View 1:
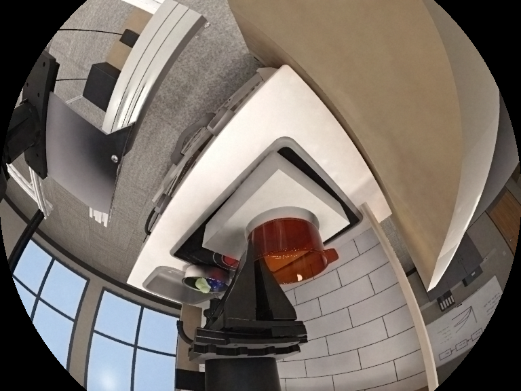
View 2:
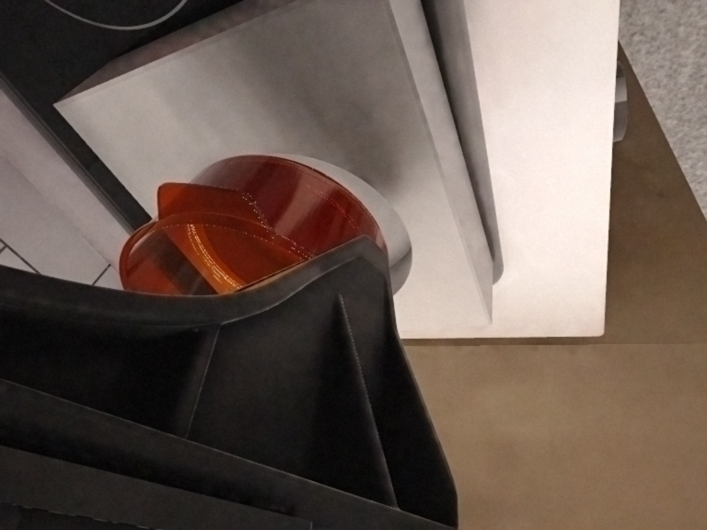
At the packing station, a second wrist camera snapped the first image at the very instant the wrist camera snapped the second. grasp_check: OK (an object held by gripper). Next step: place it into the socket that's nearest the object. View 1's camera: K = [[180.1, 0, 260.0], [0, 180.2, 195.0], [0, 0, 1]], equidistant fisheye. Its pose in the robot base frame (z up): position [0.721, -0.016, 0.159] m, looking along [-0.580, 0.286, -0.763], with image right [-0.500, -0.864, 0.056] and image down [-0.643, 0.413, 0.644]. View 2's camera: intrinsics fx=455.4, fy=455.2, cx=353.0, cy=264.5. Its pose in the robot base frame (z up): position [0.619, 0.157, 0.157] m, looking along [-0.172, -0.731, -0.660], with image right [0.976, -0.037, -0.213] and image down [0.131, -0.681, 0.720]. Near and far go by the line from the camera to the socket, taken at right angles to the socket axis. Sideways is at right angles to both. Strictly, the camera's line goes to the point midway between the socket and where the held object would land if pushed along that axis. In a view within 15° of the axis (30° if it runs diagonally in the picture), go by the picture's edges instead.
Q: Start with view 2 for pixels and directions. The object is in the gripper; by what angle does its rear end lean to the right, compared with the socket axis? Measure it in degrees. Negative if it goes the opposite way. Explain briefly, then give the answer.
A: Leading end at [286, 244]
10 mm back along its center line: [277, 262]
If it were straight, that would be at [277, 263]
The difference has a component of 1.2 px to the left
At about 2.78 px/mm, that's 1.2 / 2.78 = 0.4 mm
Its rear end leans asin(0.4 / 10) = 2° that way, so its leading end points to the right
Answer: -2

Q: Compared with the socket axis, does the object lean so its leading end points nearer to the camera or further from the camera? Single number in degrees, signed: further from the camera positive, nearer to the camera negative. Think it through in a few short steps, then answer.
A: Leading end at [286, 244]
10 mm back along its center line: [277, 262]
If it were straight, that would be at [277, 263]
The difference has a component of 0.5 px nearer to the camera
At about 1.71 px/mm, that's 0.5 / 1.71 = 0.3 mm
Its rear end leans asin(0.3 / 10) = 2° that way, so its leading end points further from the camera
Answer: 2
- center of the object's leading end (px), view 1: [283, 239]
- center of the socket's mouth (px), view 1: [282, 233]
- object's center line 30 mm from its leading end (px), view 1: [286, 263]
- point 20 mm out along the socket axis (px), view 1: [285, 249]
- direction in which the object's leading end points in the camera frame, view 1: [-0.03, -0.68, 0.73]
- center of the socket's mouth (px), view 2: [304, 246]
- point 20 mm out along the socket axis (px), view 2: [288, 285]
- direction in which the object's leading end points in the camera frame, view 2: [0.24, -0.69, 0.69]
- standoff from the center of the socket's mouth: 2.8 mm
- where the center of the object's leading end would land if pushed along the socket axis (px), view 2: [288, 239]
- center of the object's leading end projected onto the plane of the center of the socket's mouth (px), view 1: [282, 237]

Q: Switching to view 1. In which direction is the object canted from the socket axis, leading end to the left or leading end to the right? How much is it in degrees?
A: right, 2°

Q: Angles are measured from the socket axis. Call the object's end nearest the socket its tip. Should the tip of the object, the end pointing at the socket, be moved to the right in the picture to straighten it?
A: No
